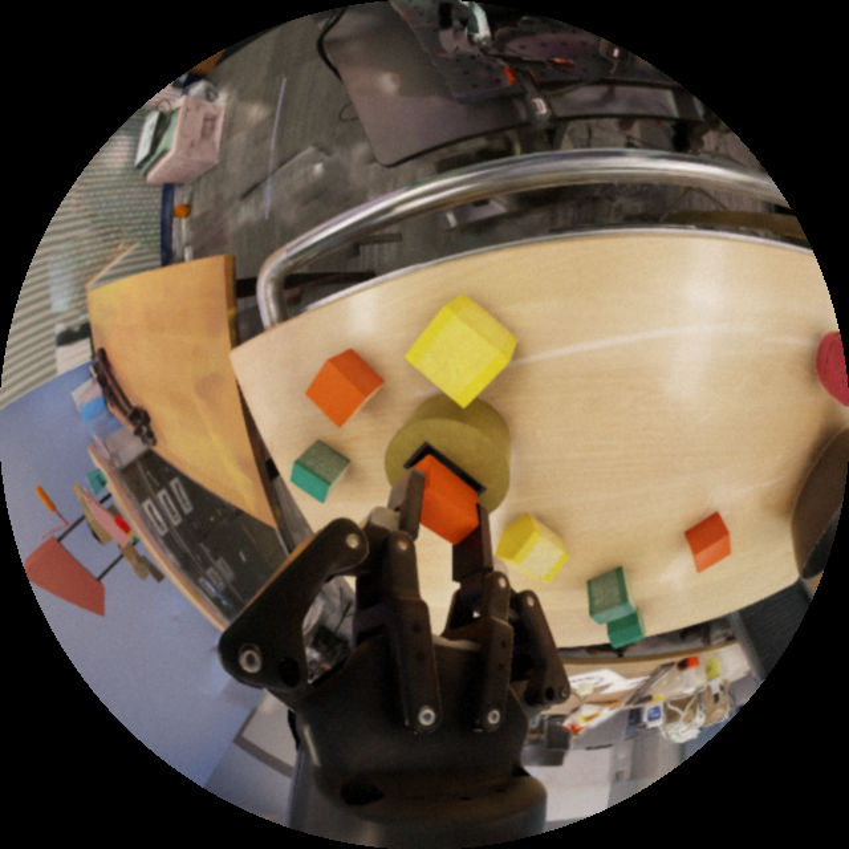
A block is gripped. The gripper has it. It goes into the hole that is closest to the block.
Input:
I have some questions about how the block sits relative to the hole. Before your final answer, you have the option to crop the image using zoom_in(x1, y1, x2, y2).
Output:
zoom_in(390, 410, 530, 550)
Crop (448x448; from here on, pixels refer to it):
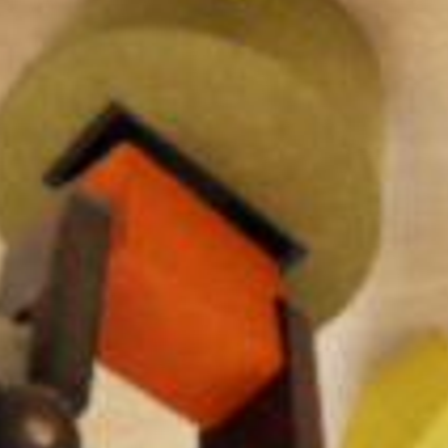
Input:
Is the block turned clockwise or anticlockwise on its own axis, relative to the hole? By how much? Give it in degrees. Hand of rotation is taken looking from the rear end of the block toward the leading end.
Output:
clockwise, 9.1°
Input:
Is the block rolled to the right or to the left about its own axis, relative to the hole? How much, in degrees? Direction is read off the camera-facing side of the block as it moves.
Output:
right, 9.1°
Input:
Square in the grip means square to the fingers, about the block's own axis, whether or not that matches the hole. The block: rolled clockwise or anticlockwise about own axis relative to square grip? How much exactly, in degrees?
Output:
clockwise, 9.0°
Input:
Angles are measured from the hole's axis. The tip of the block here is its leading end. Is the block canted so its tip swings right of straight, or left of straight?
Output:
Left
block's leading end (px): (165, 231)
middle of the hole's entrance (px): (173, 216)
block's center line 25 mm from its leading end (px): (163, 341)
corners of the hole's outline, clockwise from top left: (120, 111), (296, 248), (219, 308), (53, 183)
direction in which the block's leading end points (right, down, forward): [0.06, -0.50, 0.86]
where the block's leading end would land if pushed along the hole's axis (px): (172, 214)
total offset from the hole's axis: 0.4 mm
